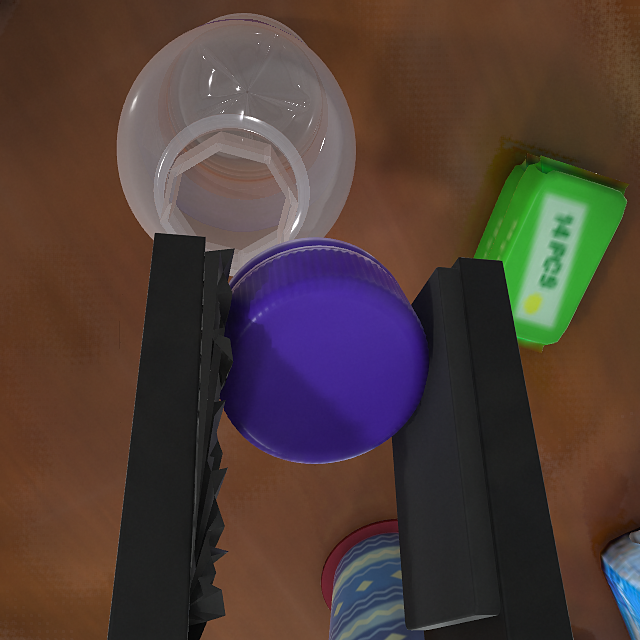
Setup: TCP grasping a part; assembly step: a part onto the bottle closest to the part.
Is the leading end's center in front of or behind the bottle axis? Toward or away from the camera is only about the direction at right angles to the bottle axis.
behind
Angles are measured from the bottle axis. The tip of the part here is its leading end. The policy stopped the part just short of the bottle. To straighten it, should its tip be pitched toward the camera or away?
Its tip should be pitched away from the camera.
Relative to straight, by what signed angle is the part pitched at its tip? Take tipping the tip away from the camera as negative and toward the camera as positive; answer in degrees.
+4.4°
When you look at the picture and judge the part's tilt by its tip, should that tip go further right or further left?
The tip should go further right.
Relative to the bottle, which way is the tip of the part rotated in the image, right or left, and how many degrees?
Left, 4.4 degrees
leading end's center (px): (310, 326)
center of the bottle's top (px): (228, 213)
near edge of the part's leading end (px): (310, 236)
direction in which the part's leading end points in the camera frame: [-0.15, -0.45, 0.88]
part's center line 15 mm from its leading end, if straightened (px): (317, 368)
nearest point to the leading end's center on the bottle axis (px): (222, 253)
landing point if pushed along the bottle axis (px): (302, 275)
